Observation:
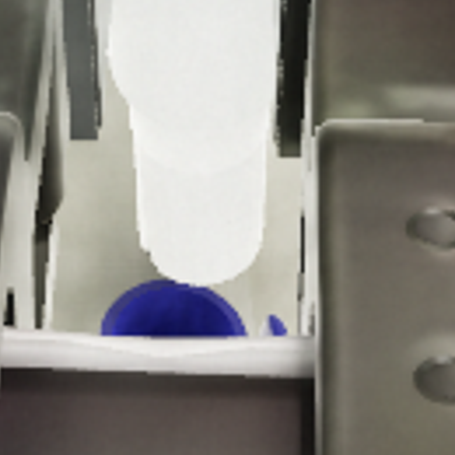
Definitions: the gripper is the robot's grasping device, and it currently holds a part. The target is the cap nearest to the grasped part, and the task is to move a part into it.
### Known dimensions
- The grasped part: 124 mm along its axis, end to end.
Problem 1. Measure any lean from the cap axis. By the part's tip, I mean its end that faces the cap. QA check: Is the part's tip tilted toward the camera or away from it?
The tip is tilted 3° away from the camera.
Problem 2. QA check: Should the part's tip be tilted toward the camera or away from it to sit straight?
The tip should be tilted 3° toward the camera.
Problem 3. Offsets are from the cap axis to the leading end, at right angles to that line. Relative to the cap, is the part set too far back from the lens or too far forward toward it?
Too far back from the lens, 1.9 mm.
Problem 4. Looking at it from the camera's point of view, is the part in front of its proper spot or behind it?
behind
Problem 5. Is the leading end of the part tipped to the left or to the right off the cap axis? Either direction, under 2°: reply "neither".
Right
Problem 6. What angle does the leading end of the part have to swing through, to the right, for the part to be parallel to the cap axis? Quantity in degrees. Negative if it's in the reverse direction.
-8
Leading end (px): (200, 231)
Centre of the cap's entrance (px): (174, 344)
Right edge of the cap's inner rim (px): (237, 360)
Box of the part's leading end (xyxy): [139, 178, 262, 285]
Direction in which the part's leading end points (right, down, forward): [0.05, 0.50, 0.87]
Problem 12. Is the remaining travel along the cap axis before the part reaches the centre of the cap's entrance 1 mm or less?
No
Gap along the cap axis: 19.7 mm
